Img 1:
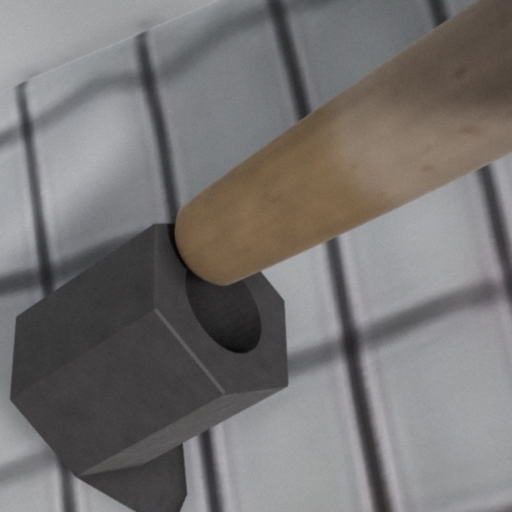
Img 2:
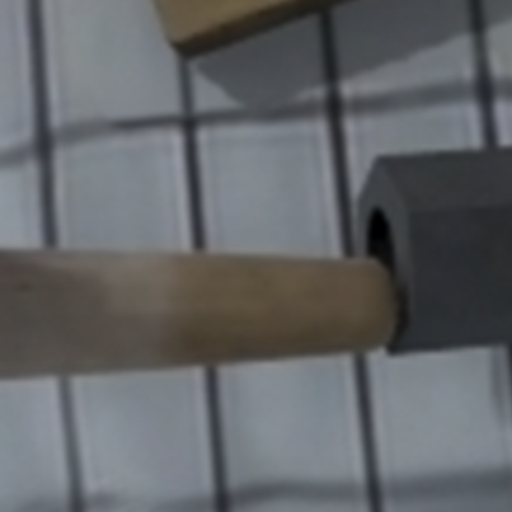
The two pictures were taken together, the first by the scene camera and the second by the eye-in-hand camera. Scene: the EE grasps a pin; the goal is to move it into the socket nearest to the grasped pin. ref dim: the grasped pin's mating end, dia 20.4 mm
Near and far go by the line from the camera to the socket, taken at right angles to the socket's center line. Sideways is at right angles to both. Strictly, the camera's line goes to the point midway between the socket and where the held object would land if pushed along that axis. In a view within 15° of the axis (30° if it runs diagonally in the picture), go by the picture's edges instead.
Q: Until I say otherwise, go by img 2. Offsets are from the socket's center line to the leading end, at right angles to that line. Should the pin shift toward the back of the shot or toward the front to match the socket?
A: Toward the back

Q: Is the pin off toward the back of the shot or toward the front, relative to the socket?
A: Toward the front

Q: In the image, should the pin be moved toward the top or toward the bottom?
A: Top

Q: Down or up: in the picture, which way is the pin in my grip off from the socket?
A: down

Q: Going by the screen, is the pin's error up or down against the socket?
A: The error is down on the screen.

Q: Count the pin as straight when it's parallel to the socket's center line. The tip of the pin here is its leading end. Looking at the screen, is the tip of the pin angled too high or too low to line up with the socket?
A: Too low
